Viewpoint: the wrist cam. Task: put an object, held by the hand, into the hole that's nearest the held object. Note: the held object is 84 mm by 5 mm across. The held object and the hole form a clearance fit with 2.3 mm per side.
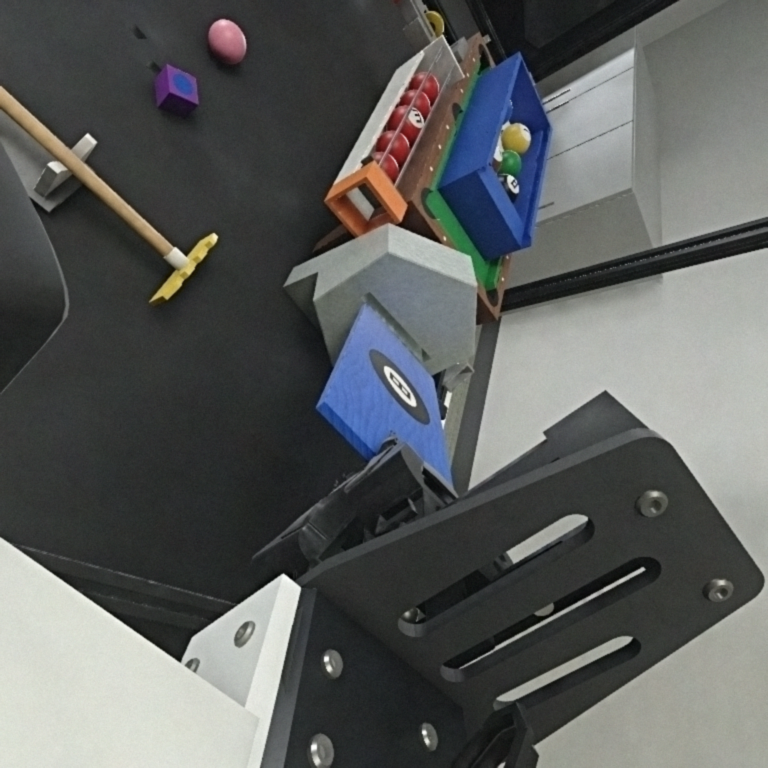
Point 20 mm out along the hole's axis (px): [398, 346]
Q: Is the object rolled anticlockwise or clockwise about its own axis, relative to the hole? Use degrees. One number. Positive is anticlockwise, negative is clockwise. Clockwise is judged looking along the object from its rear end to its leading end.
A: 5
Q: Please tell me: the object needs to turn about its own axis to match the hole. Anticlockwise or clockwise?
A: Clockwise
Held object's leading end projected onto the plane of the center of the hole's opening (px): [398, 330]
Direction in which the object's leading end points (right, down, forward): [0.04, -0.36, 0.93]
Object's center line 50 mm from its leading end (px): [398, 363]
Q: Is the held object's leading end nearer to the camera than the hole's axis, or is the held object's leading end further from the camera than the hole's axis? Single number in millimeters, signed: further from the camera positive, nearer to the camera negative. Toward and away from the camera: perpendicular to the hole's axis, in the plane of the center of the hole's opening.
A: 0
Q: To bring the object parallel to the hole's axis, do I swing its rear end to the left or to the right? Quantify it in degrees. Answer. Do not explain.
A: Right, 1°
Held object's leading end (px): [398, 343]
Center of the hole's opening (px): [398, 330]
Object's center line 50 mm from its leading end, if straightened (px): [399, 390]
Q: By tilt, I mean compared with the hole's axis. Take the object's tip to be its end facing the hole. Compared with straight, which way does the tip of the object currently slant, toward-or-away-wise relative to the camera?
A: Away from the camera
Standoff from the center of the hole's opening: 17 mm
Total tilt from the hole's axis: 27°
